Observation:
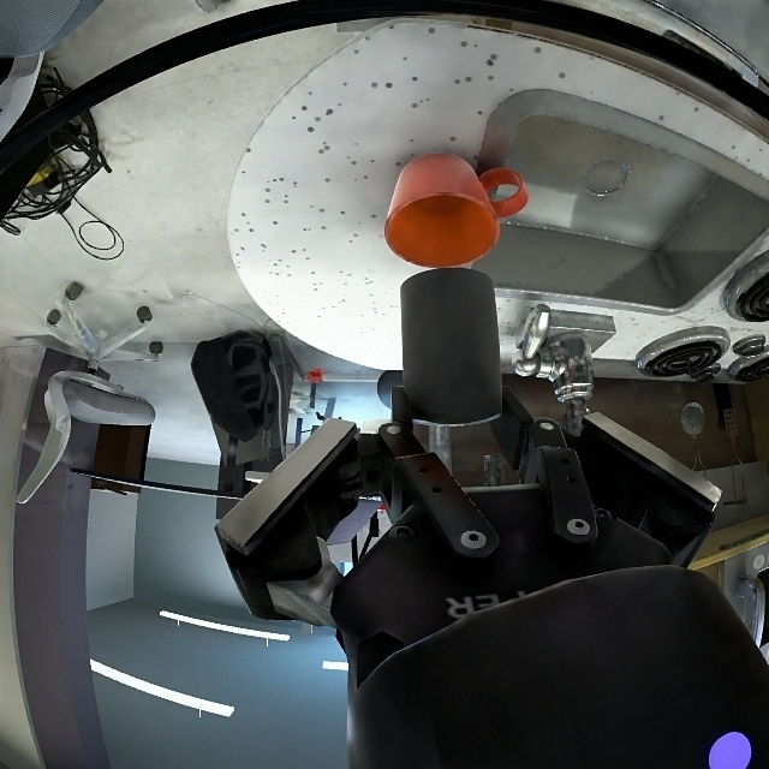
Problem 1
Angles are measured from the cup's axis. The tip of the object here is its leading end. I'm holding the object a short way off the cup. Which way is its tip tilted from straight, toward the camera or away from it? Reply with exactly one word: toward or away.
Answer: toward
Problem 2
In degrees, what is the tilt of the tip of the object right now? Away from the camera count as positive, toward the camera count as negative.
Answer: -11°
